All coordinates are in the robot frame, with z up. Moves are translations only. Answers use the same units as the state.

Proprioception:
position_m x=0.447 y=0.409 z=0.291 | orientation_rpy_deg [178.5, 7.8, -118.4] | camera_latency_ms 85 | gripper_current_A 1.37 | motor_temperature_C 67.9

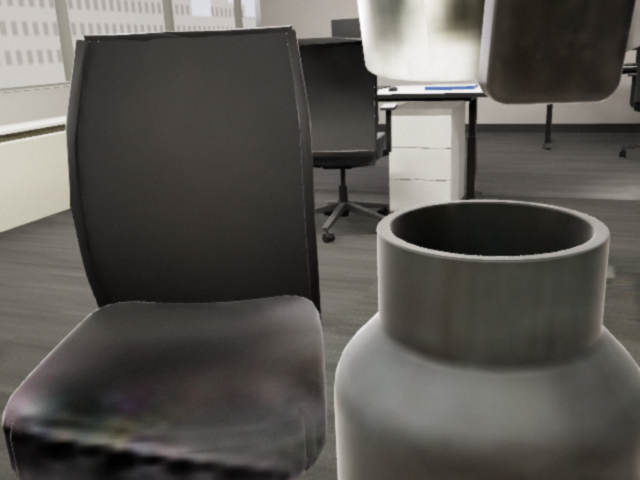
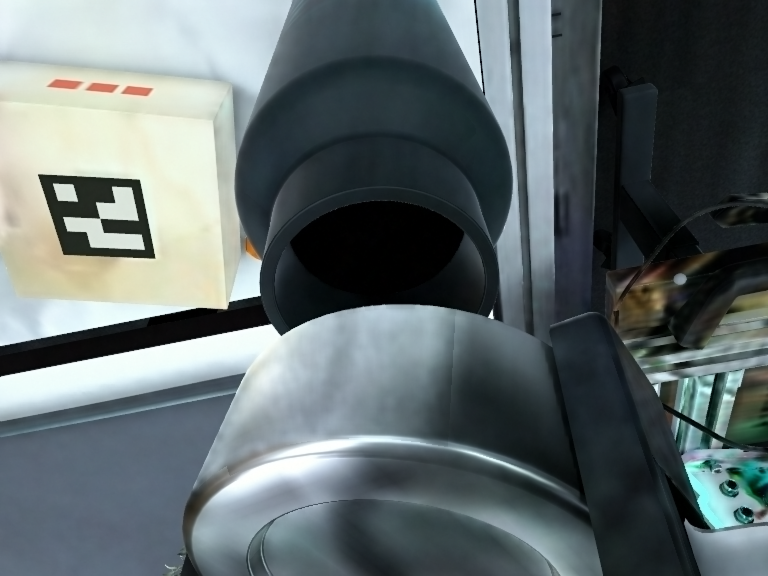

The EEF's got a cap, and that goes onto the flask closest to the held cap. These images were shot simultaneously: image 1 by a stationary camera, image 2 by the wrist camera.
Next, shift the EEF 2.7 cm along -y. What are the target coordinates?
x=0.447 y=0.382 z=0.291

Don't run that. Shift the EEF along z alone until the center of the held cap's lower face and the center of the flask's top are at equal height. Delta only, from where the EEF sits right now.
x=0.000 y=0.000 z=-0.037
